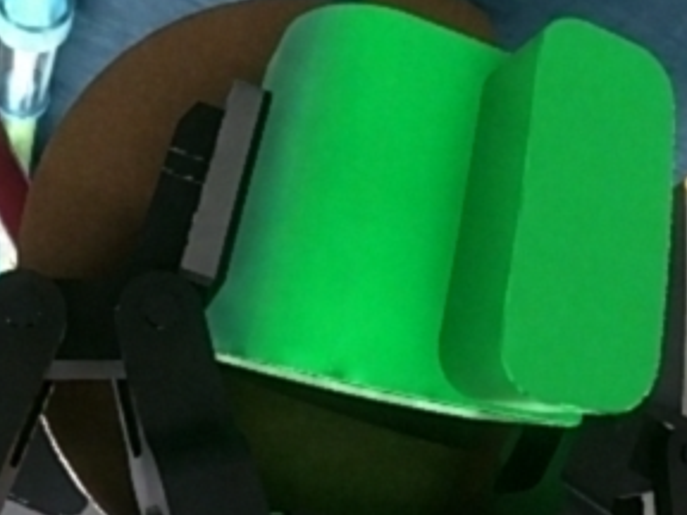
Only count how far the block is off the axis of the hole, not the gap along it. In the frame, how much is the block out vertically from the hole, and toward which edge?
4 mm, toward the top edge
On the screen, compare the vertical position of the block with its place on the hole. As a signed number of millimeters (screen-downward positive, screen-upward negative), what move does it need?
+4 mm
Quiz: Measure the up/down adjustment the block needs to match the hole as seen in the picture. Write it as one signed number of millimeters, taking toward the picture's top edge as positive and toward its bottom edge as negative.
-4 mm
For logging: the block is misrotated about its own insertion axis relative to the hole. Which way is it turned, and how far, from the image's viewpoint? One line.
counterclockwise 5.5 degrees
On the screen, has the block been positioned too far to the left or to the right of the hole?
It has been positioned too far to the left.
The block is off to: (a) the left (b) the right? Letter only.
a
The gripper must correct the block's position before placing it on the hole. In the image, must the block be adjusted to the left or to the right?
To the right
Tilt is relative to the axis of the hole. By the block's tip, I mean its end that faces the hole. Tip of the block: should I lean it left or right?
Left.
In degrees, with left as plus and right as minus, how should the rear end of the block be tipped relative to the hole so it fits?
-4.6°
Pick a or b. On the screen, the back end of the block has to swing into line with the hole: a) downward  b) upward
b
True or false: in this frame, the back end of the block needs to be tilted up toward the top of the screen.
True
